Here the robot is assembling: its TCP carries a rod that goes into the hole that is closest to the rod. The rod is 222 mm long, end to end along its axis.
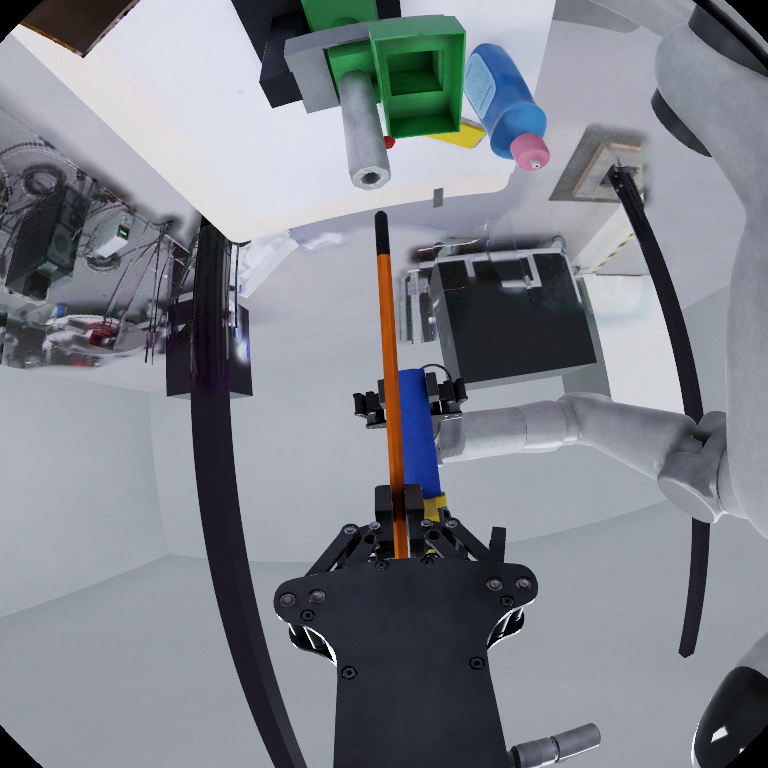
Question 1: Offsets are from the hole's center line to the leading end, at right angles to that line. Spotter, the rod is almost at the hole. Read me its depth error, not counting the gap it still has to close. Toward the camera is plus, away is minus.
+2.4 mm

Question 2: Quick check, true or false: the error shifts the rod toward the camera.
True

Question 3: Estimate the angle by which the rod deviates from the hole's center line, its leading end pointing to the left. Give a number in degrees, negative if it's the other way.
-4

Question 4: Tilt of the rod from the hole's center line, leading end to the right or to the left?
right

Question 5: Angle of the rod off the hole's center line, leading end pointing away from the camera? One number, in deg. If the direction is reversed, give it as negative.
-4
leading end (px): x=380, y=212
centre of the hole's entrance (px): x=371, y=179
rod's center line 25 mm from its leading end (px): x=383, y=252
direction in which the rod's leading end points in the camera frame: [-0.06, -1.00, 0.07]
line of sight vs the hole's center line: 49 degrees
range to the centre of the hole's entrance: 21.9 cm
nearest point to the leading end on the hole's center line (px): x=377, y=215
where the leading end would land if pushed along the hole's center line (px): x=374, y=175
